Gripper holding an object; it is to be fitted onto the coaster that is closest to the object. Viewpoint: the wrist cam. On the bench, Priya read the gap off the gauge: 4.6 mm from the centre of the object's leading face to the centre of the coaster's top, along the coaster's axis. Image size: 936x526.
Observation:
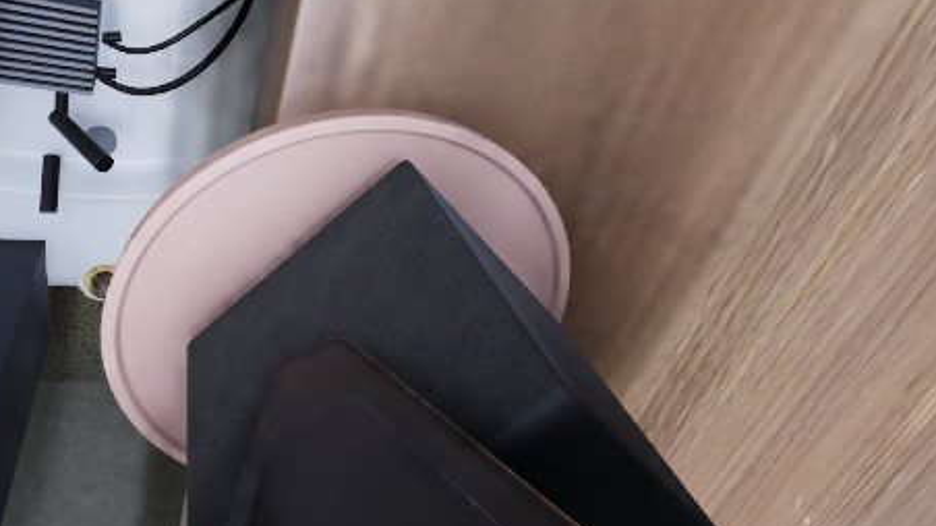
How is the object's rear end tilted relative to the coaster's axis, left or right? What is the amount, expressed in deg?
0°
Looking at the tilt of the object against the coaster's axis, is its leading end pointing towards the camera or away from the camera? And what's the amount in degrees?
1° away
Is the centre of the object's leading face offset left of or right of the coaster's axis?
Right
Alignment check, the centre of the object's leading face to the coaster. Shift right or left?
Left
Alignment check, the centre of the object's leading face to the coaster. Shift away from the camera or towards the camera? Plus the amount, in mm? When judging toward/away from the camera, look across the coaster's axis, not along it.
2.1 mm away
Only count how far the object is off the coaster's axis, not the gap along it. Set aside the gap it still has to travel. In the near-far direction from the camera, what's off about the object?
It's too near the camera.
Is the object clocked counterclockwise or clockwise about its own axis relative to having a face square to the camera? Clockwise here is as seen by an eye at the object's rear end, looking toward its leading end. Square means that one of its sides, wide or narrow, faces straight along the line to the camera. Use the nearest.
Counterclockwise
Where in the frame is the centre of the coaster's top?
(349, 330)
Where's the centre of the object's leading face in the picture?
(382, 328)
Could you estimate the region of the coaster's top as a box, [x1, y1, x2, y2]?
[118, 128, 554, 476]
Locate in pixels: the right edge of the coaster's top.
(555, 254)
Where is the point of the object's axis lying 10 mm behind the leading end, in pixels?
(397, 365)
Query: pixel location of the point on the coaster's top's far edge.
(398, 457)
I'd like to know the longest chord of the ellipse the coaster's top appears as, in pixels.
448
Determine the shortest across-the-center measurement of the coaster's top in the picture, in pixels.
332
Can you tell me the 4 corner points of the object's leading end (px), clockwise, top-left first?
(184, 342), (404, 154), (553, 315), (365, 457)
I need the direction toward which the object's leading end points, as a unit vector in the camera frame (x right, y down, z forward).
[-0.22, -0.48, 0.85]
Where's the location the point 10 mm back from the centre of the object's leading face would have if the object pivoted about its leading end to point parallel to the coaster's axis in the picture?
(397, 365)
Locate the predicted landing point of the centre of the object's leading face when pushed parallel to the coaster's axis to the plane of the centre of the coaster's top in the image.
(376, 312)
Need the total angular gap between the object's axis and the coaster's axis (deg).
1
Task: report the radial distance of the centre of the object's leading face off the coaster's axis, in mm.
6.6
